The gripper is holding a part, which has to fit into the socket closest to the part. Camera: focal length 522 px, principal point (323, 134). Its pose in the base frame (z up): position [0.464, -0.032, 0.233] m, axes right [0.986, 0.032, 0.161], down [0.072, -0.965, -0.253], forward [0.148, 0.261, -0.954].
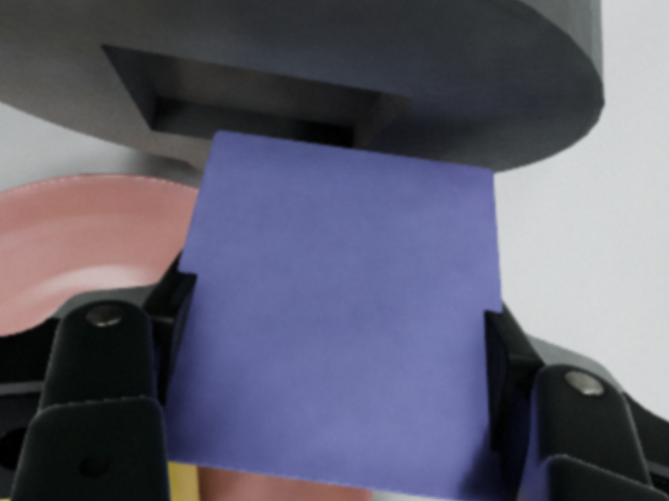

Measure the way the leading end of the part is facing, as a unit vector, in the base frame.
[0.13, 0.95, -0.29]
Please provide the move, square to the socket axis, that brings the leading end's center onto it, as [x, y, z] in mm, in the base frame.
[-24.2, 2.1, 8.1]
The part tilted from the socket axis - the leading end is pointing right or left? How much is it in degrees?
1° right
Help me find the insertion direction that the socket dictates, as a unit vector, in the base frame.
[0.09, 1.00, 0.00]
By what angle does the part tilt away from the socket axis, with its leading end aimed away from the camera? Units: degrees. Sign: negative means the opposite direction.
+17
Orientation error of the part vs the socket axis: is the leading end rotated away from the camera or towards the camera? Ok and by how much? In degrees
17° away
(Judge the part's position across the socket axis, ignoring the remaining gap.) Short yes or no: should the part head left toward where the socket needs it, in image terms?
Yes
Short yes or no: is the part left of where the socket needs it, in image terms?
No
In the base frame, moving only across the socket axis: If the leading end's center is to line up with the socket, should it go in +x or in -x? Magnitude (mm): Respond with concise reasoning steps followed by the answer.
Move right ≈ -23.5 mm, along [0.99, -0.09, 0.09]
Move away from the camera ≈ -10.2 mm, along [0.09, -0.01, -1.00]
x: -23.5 × 0.99 + -10.2 × 0.09 = -24.2 mm
Answer: 24.2 mm -x
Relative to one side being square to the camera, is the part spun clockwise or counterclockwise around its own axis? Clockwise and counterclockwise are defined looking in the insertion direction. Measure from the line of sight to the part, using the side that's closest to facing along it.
clockwise
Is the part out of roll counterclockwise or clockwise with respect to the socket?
counterclockwise
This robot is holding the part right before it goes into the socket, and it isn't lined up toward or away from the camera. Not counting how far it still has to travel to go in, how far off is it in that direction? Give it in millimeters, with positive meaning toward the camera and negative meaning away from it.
-10.2 mm
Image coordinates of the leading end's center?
(339, 207)
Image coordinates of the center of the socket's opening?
(257, 117)
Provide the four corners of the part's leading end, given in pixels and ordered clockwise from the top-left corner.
(215, 127), (494, 167), (424, 261), (233, 234)
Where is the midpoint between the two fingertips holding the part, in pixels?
(331, 284)
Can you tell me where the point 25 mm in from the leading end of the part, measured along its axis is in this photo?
(328, 305)
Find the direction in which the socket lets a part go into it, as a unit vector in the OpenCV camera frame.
[0.12, -0.95, 0.27]
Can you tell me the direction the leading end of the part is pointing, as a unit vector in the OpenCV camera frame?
[0.12, -0.83, 0.54]
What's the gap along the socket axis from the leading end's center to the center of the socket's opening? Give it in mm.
17.8 mm
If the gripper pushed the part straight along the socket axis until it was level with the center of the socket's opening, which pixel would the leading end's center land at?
(346, 140)
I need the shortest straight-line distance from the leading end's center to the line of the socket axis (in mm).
25.6
